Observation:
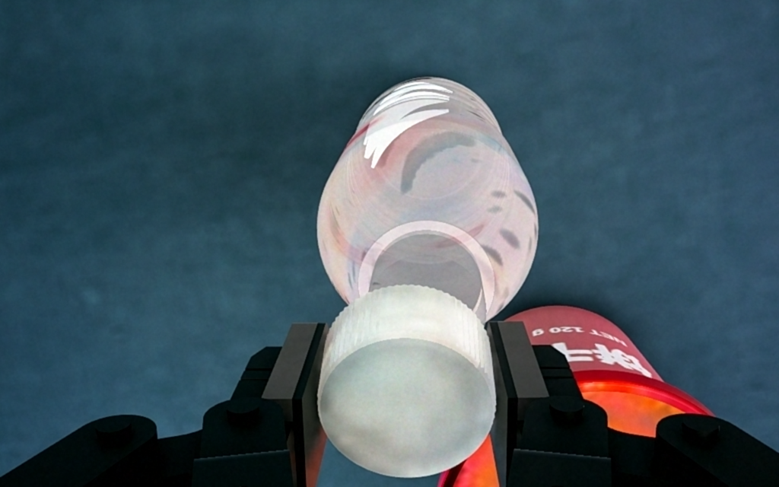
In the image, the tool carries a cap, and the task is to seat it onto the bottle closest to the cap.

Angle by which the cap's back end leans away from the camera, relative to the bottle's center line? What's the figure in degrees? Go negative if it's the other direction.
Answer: 11
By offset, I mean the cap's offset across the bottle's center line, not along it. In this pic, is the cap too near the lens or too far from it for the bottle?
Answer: Too far
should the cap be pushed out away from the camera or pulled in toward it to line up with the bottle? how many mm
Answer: pulled in toward the camera, 3 mm
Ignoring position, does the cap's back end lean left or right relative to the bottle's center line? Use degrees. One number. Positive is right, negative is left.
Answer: 1
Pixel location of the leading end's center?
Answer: (407, 355)
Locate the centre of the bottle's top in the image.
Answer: (426, 287)
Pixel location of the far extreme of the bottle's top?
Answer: (423, 351)
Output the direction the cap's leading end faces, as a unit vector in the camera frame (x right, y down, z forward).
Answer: [0.03, -0.45, 0.89]
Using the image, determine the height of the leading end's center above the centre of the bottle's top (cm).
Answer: 3.4 cm
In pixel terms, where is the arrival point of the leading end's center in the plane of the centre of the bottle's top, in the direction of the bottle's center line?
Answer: (411, 298)
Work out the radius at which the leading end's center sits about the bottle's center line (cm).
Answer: 0.4 cm
